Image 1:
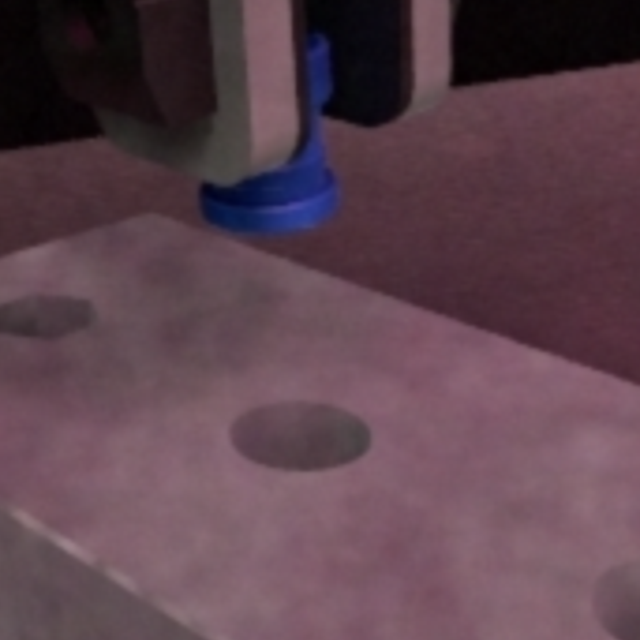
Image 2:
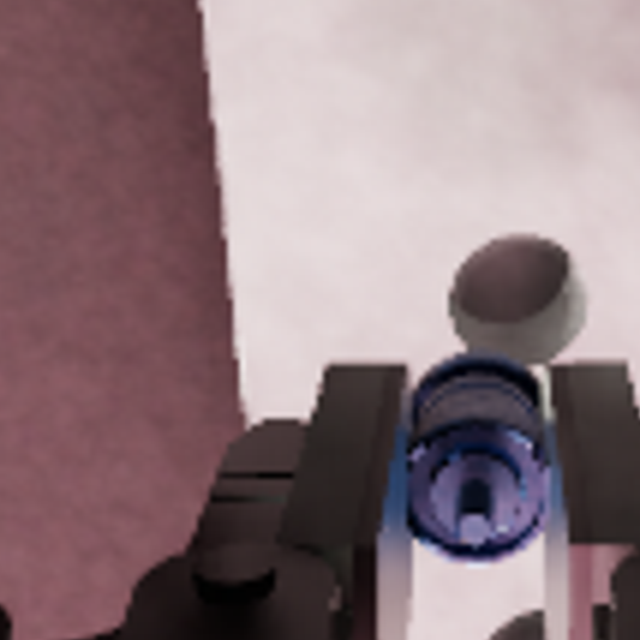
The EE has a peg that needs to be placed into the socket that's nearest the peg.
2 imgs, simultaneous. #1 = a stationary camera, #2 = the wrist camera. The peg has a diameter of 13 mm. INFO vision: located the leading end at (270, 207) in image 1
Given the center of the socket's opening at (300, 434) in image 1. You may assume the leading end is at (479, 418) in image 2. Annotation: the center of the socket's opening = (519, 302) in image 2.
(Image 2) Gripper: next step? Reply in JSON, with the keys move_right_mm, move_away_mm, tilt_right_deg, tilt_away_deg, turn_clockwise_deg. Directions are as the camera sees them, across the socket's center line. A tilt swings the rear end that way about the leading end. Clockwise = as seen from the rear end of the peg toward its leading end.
{"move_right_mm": 6.7, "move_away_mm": 0.2, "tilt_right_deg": 6, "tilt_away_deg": 3, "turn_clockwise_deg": 0}
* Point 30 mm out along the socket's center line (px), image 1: (309, 147)
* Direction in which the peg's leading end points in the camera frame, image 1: [0.06, 0.97, 0.24]
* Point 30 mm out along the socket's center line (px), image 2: (559, 418)
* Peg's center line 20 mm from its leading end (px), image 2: (474, 515)
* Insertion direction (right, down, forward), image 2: [-0.11, -0.21, 0.97]
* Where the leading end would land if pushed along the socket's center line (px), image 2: (455, 318)
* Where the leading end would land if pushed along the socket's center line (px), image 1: (262, 461)
